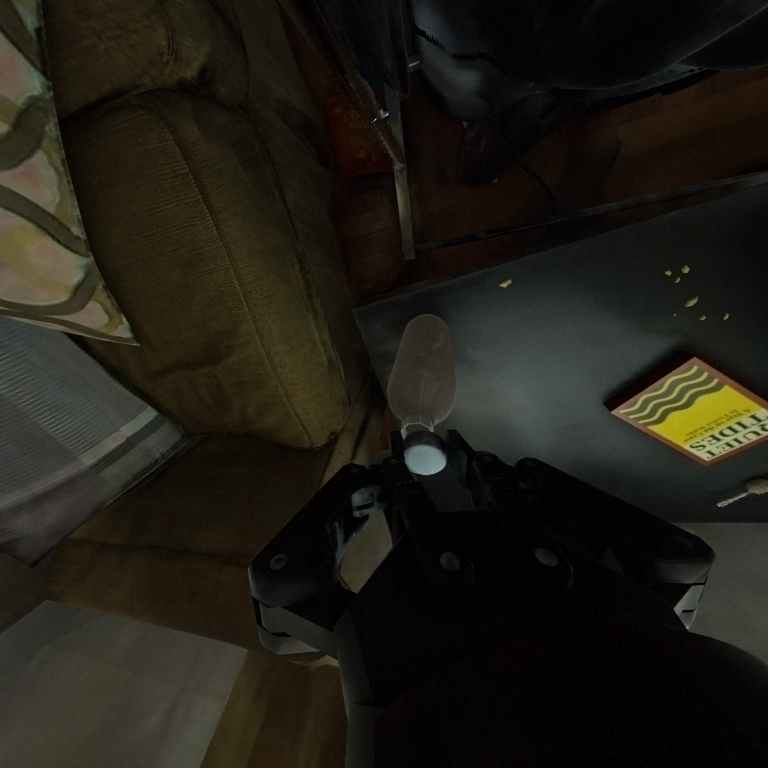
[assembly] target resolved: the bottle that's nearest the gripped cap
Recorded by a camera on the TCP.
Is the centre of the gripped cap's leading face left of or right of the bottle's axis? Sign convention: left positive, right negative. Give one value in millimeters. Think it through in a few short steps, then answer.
Leading end at [423, 446], bottle at [417, 434]
Gap along the axis ≈ 11.6 mm
Pushed straight on, it lands at [424, 434]
Its miss has a component of 7.3 px right
Scale that way ≈ 1.37 px/mm
Offset = 7.3 / 1.37 = 5.3 mm
Final answer: -5.3

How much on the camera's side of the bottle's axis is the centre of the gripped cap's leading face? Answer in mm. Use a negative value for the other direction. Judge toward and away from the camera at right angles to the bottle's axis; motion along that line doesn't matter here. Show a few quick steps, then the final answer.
Leading end at [423, 446], bottle at [417, 434]
Gap along the axis ≈ 11.6 mm
Pushed straight on, it lands at [424, 434]
Its miss has a component of 0.6 px closer to the camera
Scale that way ≈ 0.97 px/mm
Offset = 0.6 / 0.97 = 0.6 mm
Final answer: 0.6
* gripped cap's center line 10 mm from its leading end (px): [423, 457]
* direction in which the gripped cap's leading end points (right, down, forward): [0.17, -0.51, 0.85]
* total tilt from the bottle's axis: 3°
